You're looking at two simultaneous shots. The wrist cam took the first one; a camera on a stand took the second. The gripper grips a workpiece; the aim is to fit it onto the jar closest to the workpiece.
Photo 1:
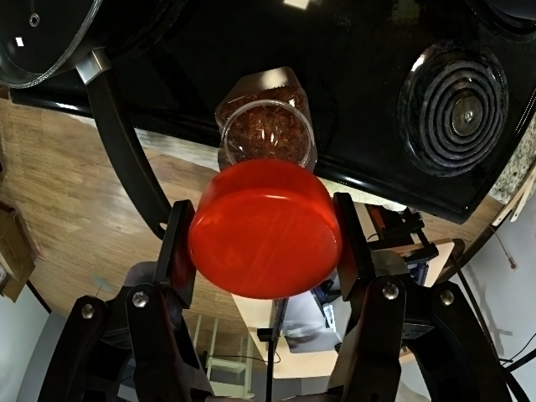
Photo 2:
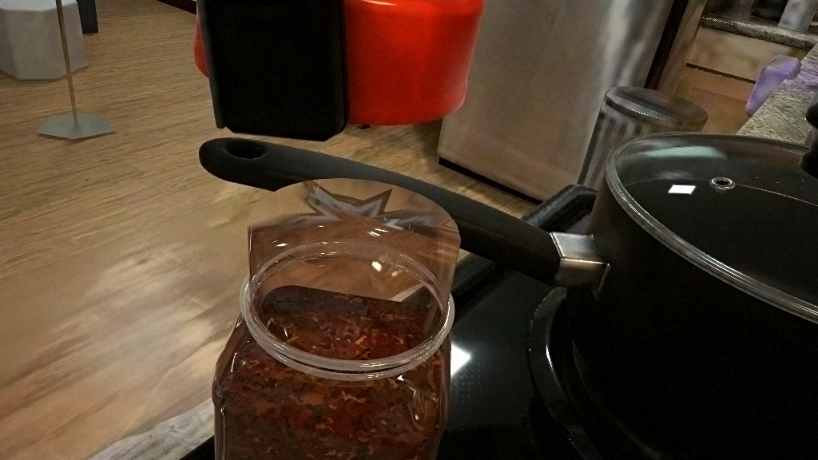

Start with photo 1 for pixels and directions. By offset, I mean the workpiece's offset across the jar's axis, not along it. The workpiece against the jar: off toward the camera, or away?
away
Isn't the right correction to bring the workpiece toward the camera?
Yes
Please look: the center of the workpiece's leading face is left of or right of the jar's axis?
Right
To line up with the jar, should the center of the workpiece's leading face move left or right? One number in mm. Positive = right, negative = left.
-1
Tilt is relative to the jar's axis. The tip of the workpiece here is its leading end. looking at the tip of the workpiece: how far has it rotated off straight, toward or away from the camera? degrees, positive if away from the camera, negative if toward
+2°
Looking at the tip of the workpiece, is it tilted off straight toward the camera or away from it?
Away
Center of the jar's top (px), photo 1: (266, 162)
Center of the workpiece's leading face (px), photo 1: (265, 220)
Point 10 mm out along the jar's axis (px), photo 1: (265, 171)
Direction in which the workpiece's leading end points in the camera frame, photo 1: [0.02, -0.57, 0.82]
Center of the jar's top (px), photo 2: (357, 223)
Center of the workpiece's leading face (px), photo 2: (334, 72)
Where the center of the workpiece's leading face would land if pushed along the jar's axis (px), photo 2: (323, 215)
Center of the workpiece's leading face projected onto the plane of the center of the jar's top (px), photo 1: (267, 175)
